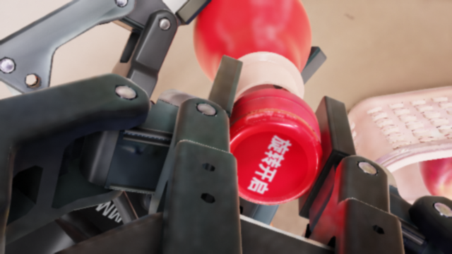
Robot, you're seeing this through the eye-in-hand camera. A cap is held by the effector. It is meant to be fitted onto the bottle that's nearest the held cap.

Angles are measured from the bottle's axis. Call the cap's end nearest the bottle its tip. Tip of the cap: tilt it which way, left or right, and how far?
5° to the left

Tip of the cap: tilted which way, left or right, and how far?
5° to the right

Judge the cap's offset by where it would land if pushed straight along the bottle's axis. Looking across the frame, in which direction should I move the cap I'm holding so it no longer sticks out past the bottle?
To the left.

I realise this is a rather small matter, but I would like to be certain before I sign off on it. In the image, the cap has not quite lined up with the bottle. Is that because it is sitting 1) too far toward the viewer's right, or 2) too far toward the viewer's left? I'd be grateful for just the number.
1

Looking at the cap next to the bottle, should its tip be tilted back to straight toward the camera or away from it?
Its tip should be tilted back toward the camera.

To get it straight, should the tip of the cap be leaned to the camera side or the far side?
Lean it 2° to the camera side.

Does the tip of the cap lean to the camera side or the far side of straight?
It leans to the far side, by 2°.
